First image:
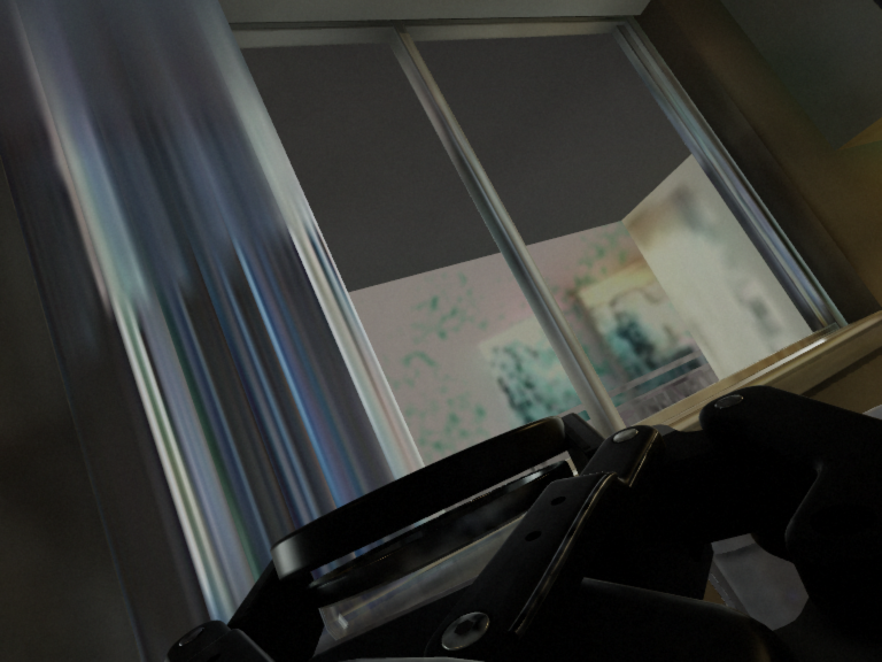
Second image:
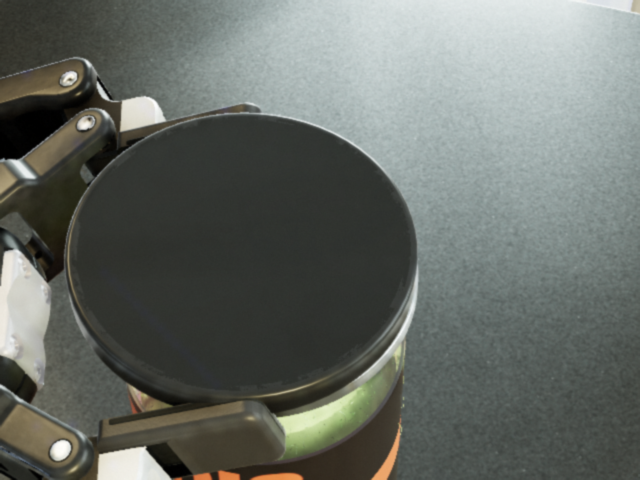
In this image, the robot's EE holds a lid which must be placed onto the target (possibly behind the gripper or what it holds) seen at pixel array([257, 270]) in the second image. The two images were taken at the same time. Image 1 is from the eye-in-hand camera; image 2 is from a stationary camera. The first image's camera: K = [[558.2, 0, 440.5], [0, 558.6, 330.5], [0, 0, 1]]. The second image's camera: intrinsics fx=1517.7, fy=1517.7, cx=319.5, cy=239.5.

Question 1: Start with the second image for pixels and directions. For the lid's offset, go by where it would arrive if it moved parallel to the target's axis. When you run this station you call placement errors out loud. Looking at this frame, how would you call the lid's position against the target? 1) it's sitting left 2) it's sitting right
1
